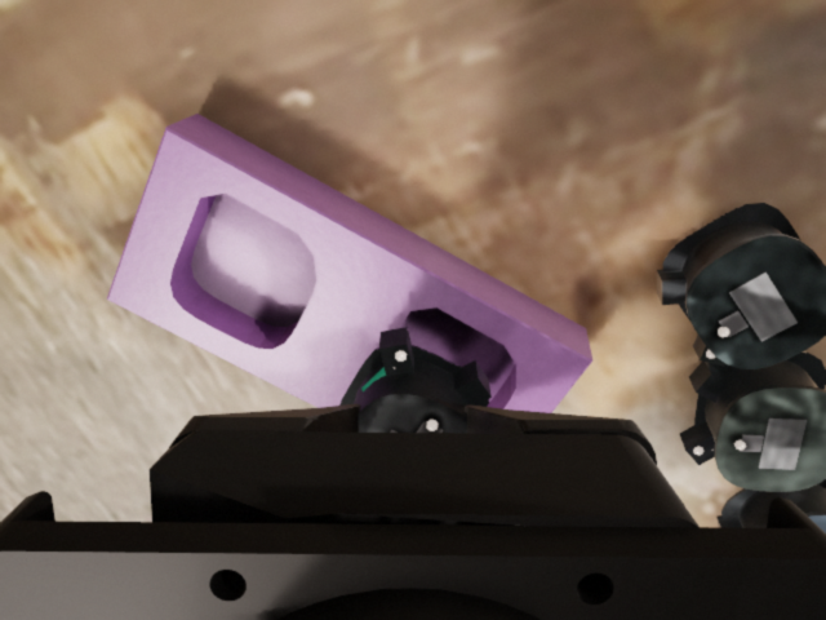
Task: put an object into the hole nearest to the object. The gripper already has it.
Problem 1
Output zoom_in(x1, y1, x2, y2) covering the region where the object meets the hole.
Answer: zoom_in(260, 160, 640, 540)
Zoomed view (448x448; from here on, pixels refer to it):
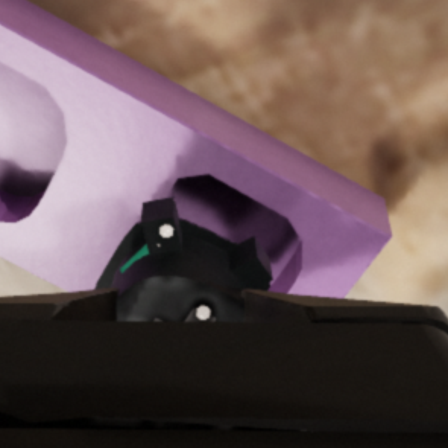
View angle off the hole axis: 32.1°
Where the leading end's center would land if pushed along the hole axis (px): (188, 262)
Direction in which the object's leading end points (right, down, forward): [0.00, -0.48, 0.88]
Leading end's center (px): (184, 282)
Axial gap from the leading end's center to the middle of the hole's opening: 9 mm
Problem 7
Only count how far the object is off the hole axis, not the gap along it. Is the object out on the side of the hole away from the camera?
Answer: Yes
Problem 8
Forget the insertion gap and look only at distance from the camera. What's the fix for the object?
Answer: Move it toward the camera.
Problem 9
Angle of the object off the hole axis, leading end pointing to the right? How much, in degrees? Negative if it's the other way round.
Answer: -7.4
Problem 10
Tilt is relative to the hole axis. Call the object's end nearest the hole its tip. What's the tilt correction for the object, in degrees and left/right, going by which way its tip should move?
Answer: 7.4° right
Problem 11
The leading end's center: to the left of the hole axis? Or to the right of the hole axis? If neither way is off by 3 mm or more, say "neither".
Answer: Left
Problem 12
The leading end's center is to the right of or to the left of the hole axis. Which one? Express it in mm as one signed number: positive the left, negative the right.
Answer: 7
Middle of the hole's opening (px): (217, 262)
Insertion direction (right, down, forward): [0.13, -0.43, 0.89]
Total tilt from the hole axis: 7.6°
